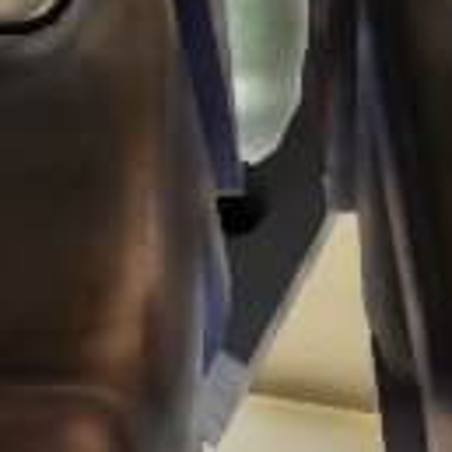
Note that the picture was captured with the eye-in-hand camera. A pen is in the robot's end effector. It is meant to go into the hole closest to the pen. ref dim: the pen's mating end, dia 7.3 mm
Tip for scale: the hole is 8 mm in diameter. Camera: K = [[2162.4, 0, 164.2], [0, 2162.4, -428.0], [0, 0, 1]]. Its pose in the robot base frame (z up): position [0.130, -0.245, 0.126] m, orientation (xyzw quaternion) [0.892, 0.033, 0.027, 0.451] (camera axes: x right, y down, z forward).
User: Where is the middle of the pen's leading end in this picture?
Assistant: [252, 155]
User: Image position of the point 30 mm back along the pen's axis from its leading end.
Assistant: [248, 18]
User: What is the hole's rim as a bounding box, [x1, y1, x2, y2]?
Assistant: [189, 156, 270, 235]
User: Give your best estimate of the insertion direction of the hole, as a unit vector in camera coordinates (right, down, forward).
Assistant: [-0.08, 0.59, 0.80]
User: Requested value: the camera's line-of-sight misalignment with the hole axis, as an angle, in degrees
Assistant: 21.3°
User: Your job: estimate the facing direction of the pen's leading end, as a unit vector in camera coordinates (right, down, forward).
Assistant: [0.04, 0.59, 0.81]
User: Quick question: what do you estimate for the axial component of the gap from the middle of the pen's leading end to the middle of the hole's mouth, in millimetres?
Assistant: 17 mm
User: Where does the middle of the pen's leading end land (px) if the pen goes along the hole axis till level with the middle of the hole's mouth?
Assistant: [232, 222]
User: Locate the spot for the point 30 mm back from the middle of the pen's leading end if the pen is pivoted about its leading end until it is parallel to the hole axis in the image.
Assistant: [295, 15]
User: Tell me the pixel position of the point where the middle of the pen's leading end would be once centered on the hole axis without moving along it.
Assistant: [250, 127]
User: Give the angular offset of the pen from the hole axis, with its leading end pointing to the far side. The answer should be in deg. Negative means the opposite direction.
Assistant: 2.6
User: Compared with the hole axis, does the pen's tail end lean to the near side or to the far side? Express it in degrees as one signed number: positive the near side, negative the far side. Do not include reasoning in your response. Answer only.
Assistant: 2.6
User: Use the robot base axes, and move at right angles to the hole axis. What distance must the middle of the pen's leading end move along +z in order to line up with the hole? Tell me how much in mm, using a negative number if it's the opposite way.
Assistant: -3
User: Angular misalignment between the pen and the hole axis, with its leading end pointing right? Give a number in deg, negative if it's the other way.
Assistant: 6.7
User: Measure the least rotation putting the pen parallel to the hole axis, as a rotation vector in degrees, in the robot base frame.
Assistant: [0, 0, -7]
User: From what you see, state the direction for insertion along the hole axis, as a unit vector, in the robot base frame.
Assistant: [0.00, -1.00, 0.00]
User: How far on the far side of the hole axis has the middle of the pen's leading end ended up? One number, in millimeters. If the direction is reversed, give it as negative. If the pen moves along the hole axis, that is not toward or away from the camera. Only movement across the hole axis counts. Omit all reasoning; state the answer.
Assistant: -3
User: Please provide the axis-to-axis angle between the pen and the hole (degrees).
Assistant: 7.2°
